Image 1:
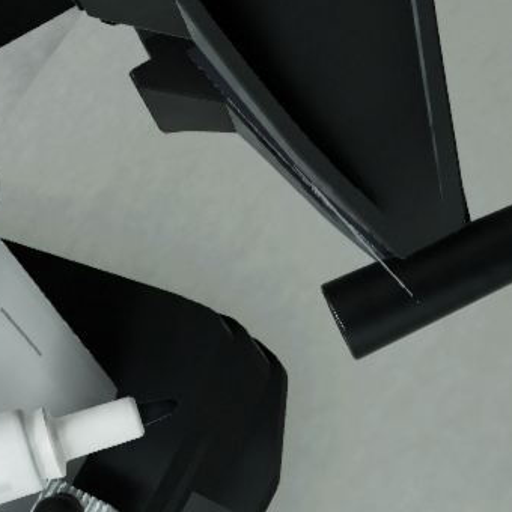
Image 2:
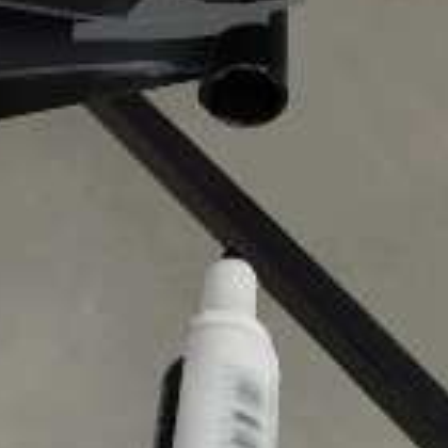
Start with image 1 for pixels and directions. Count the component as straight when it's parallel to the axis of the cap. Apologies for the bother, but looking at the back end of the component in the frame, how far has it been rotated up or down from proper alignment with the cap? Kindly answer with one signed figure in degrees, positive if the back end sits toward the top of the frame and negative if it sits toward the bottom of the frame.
+7.6°

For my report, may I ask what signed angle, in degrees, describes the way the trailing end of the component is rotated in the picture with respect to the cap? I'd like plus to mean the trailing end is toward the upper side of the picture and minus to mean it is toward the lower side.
+7.6°

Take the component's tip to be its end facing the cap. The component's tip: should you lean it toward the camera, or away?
toward

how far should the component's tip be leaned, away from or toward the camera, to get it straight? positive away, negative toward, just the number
-12.2°

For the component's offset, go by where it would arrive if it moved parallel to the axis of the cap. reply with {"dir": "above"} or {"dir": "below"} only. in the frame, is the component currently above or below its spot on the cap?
{"dir": "below"}

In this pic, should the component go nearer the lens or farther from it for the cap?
Nearer

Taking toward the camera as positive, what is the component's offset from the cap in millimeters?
-1.4 mm

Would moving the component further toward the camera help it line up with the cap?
Yes
